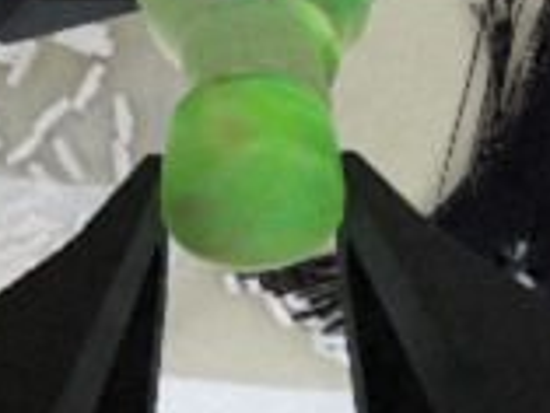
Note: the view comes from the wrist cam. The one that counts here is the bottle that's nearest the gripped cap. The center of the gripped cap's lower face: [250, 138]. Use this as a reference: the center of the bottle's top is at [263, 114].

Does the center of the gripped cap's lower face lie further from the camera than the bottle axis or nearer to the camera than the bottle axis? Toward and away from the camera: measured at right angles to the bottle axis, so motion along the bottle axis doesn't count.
further

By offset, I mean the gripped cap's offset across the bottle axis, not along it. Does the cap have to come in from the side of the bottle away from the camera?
Yes

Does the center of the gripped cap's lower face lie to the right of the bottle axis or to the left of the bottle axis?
left

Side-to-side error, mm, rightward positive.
-2.5 mm

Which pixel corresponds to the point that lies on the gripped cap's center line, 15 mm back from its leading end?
[252, 197]

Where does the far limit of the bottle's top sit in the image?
[264, 166]

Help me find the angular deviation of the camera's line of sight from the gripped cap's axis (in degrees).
39.5 degrees

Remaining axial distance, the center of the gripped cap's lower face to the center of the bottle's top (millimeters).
1.9 mm

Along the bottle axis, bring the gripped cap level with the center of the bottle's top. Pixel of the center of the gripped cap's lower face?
[250, 131]

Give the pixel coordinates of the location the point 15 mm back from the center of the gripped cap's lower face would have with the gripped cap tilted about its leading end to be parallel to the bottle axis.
[250, 196]
